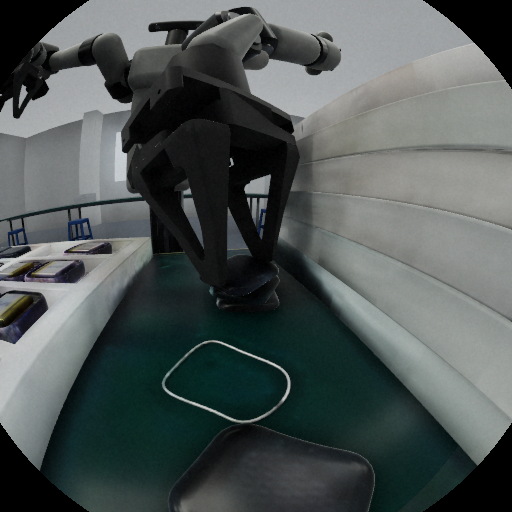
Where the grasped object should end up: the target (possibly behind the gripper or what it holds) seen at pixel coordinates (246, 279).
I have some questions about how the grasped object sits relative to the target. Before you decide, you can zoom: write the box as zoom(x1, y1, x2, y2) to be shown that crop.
zoom(170, 210, 300, 340)
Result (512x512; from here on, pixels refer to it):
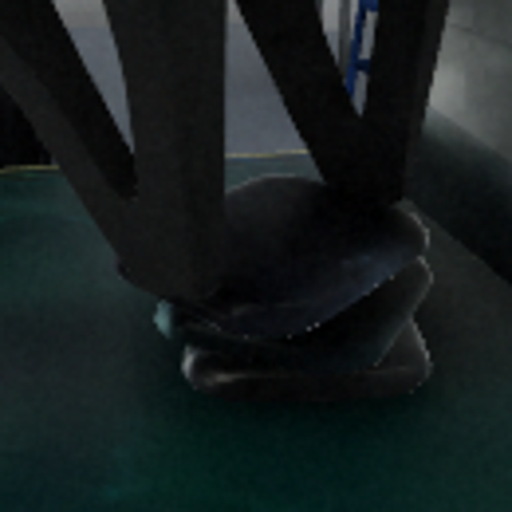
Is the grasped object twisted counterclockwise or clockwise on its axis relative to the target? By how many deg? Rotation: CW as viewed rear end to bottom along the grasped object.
15 deg clockwise
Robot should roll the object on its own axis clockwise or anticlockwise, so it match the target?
anticlockwise
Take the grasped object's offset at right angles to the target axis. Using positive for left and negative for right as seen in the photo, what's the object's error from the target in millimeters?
+4.4 mm
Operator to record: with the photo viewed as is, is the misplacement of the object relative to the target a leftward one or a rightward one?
Leftward
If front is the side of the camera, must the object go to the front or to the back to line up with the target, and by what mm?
To the back, 4.4 mm.
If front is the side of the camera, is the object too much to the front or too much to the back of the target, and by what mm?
Too much to the front, 4.4 mm.
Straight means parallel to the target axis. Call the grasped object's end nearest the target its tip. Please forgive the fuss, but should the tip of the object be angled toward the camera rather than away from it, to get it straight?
Yes
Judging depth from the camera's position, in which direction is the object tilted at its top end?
Toward the camera's position
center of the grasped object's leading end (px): (275, 249)
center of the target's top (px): (301, 274)
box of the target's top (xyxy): [144, 218, 434, 353]
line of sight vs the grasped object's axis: 63 deg
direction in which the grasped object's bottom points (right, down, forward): [-0.04, 0.92, 0.38]
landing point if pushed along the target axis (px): (275, 285)
